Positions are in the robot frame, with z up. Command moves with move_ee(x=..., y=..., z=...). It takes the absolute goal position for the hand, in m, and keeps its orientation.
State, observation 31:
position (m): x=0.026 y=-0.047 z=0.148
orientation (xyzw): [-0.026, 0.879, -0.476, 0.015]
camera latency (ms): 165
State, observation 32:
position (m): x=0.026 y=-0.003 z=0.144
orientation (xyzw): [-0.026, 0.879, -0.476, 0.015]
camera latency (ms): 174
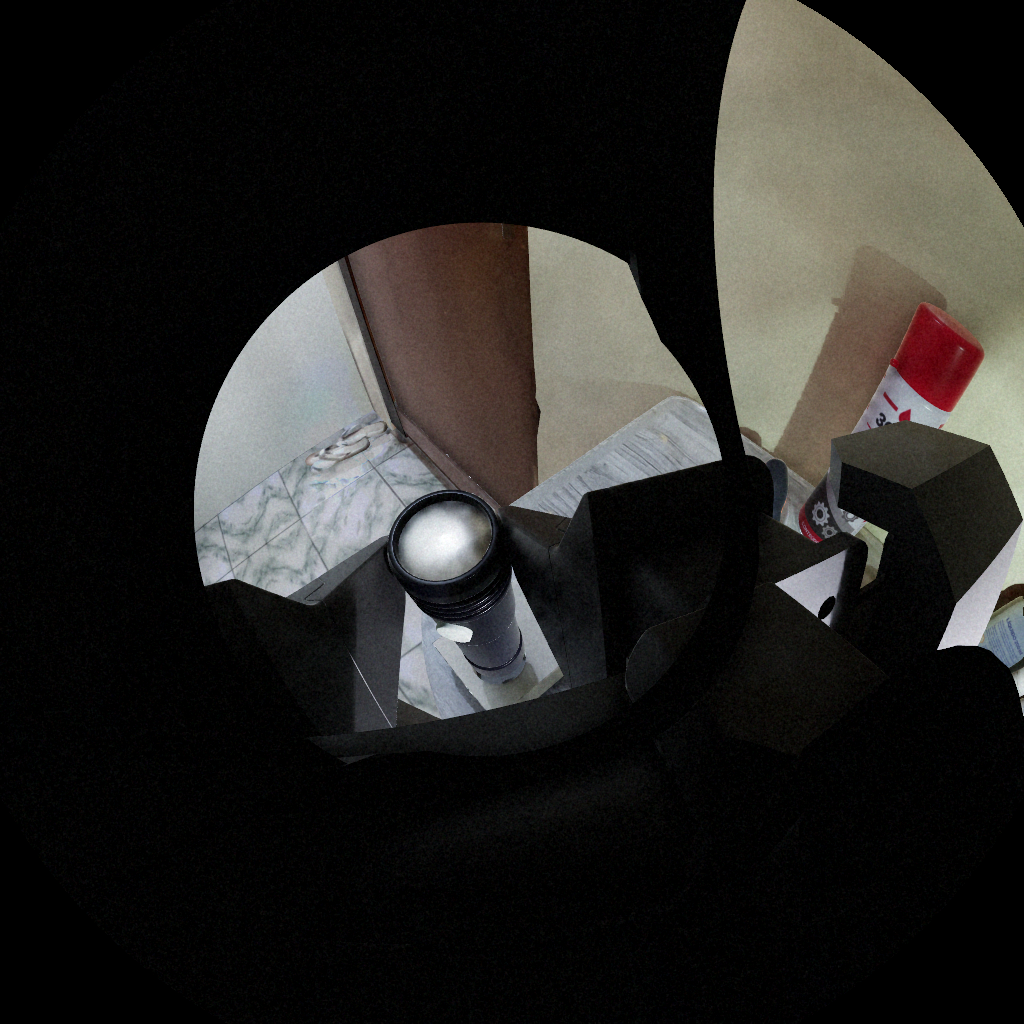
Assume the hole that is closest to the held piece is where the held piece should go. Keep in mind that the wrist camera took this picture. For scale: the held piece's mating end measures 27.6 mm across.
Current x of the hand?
0.026 m
